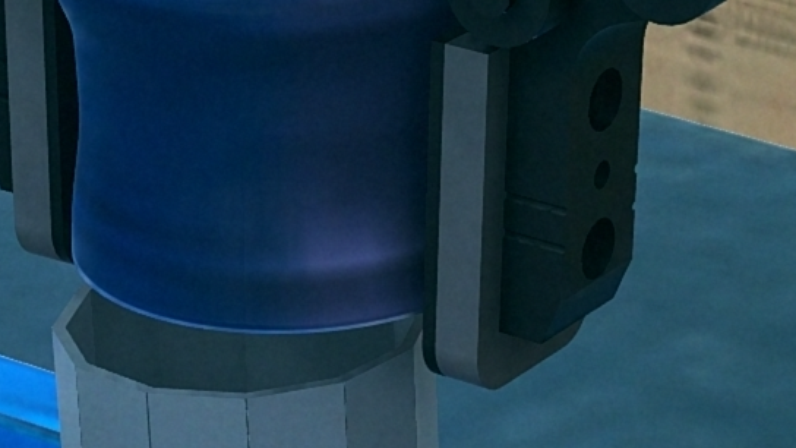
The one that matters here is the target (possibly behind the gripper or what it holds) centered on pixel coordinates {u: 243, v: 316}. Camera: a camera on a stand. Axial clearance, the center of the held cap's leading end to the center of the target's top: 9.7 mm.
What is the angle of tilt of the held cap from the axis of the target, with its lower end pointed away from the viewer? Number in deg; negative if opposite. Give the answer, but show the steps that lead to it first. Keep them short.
Lower end at (294, 239)
20 mm back along its center line: (287, 61)
If it were straight, that would be at (285, 61)
The difference has a component of 0.6 px toward the viewer
At about 3.46 px/mm, that's 0.6 / 3.46 = 0.2 mm
Its upper end leans asin(0.2 / 20) = 1° that way, so its lower end points away from the viewer
Answer: 1

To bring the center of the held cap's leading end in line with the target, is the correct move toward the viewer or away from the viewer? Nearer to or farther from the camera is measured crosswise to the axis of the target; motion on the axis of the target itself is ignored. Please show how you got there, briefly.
Lower end at (294, 239), target at (243, 316)
Gap along the axis ≈ 9.7 mm
Pushed straight on, it lands at (298, 323)
Its miss has a component of 9.3 px toward the viewer
Scale that way ≈ 3.87 px/mm
Offset = 9.3 / 3.87 = 2.4 mm
Answer: away

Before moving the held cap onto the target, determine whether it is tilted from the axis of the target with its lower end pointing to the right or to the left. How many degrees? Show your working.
Lower end at (294, 239)
20 mm back along its center line: (287, 61)
If it were straight, that would be at (285, 61)
The difference has a component of 2.2 px to the right
At about 9.68 px/mm, that's 2.2 / 9.68 = 0.2 mm
Its upper end leans asin(0.2 / 20) = 1° that way, so its lower end points to the left
Answer: 1° left

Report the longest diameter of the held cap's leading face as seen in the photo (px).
445

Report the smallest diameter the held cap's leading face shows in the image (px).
180

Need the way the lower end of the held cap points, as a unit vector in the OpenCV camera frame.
[0.04, 0.90, 0.44]

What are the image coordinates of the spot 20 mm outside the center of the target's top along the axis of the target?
(233, 143)

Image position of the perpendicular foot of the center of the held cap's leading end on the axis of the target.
(239, 233)

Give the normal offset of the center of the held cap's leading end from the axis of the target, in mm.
6.3
